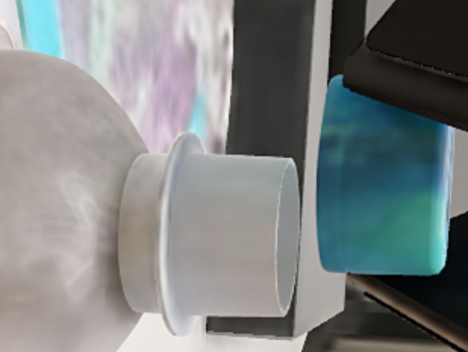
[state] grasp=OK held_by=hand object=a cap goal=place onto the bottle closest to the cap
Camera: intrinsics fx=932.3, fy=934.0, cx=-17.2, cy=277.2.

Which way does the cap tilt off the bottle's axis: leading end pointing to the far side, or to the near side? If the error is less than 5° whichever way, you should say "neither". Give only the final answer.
neither
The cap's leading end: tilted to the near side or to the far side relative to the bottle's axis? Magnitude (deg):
1° to the far side
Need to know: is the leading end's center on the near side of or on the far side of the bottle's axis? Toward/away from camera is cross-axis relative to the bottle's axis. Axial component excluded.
Far side
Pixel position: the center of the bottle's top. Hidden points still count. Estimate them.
(287, 237)
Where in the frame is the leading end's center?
(330, 174)
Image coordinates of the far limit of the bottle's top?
(299, 235)
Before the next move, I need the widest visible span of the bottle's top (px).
161
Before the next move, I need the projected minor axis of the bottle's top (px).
24
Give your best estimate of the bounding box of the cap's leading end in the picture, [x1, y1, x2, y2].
[315, 75, 343, 271]
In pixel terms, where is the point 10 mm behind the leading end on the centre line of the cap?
(399, 175)
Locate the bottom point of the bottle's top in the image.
(284, 317)
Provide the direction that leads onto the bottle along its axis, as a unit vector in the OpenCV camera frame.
[-0.90, -0.05, 0.44]
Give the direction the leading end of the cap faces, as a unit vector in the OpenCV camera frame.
[-0.88, -0.06, 0.46]
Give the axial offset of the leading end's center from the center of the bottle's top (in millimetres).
5
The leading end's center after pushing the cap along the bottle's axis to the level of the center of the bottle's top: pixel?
(296, 174)
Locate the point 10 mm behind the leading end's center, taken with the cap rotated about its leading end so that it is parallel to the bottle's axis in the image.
(399, 174)
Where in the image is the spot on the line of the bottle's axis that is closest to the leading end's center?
(323, 238)
